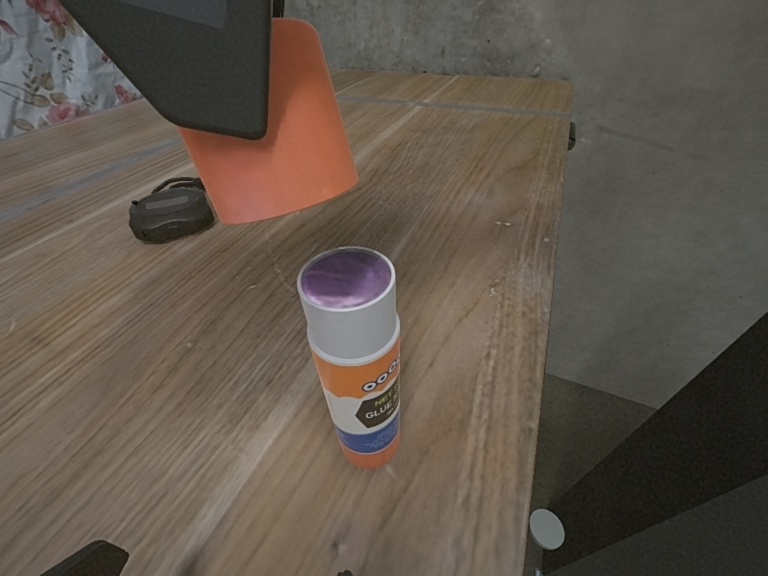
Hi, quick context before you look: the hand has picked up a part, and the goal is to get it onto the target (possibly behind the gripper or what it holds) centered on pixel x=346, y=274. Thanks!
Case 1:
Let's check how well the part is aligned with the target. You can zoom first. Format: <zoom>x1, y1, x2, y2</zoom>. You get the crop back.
<zoom>190, 70, 550, 430</zoom>
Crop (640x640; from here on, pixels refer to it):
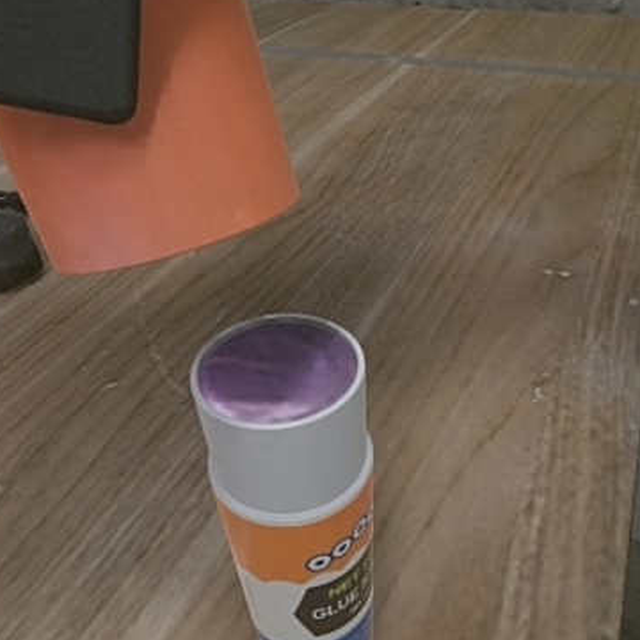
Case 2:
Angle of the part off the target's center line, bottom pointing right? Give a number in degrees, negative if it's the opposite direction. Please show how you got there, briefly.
Bottom at (180, 227)
10 mm back along its center line: (144, 130)
If it were straight, that would be at (157, 133)
The difference has a component of 13.9 px left
At about 10.35 px/mm, that's 13.9 / 10.35 = 1.3 mm
Its rear end leans asin(1.3 / 10) = 7° that way, so its bottom points right
=> 7
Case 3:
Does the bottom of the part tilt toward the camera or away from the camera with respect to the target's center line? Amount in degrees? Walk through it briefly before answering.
If it were straight, the part would be seen about 64° from end-on
It's seen about 80° from end-on
Its rear end leans 80 - 64 = 16° away from the camera, so its bottom points toward the camera
=> Toward, 16°
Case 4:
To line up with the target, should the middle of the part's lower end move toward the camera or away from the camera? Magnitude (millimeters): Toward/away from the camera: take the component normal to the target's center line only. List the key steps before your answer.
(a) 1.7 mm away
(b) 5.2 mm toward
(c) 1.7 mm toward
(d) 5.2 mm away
Bottom at (180, 227), target at (277, 364)
Gap along the axis ≈ 23.2 mm
Pushed straight on, it lands at (218, 383)
Its miss has a component of 8.0 px toward the camera
Scale that way ≈ 4.72 px/mm
Offset = 8.0 / 4.72 = 1.7 mm
=> a
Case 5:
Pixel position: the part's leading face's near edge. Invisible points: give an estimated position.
(171, 258)
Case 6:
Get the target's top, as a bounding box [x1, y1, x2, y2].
[189, 312, 365, 428]
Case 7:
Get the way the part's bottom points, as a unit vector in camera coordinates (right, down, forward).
[0.23, 0.85, 0.47]
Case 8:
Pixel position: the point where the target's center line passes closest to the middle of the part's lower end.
(255, 209)
